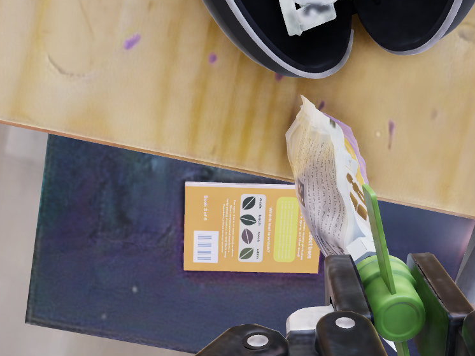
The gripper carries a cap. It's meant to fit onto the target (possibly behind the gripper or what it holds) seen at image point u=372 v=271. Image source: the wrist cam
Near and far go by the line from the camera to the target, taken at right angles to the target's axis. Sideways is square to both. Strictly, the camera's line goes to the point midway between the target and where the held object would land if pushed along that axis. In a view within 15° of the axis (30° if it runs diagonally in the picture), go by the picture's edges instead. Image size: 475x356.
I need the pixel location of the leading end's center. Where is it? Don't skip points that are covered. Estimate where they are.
(378, 284)
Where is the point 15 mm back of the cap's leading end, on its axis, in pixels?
(395, 310)
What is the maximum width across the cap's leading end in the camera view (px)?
67
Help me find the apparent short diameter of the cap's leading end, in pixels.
58
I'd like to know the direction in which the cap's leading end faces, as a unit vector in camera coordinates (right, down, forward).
[-0.07, -0.33, 0.94]
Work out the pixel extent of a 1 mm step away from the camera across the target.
3.2
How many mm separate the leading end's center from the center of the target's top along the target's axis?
8.1 mm
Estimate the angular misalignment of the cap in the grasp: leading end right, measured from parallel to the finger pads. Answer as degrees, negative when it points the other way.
-5
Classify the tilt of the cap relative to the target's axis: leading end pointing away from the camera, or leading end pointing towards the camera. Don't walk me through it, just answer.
Towards
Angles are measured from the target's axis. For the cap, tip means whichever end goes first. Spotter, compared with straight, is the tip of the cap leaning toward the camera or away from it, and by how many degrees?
Toward the camera, 3°
